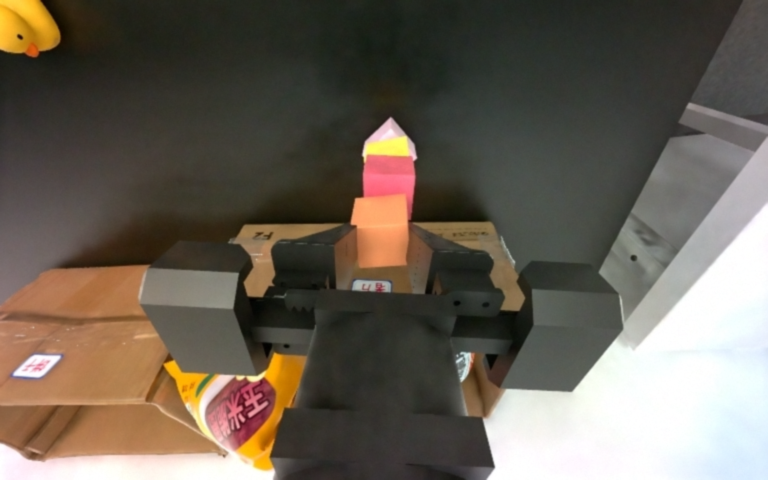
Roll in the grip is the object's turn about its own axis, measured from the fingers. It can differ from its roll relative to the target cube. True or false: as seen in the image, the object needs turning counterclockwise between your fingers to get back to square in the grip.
False

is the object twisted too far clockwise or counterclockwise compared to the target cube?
counterclockwise

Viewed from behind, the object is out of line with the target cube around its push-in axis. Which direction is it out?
Counterclockwise

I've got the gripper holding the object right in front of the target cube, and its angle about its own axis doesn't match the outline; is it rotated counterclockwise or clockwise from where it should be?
It's rotated 9° counterclockwise from where it should be.

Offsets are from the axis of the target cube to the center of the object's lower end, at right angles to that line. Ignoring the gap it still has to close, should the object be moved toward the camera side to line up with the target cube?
Yes

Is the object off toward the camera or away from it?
away

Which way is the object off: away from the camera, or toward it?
away

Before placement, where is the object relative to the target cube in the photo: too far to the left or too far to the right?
It's too far to the left.
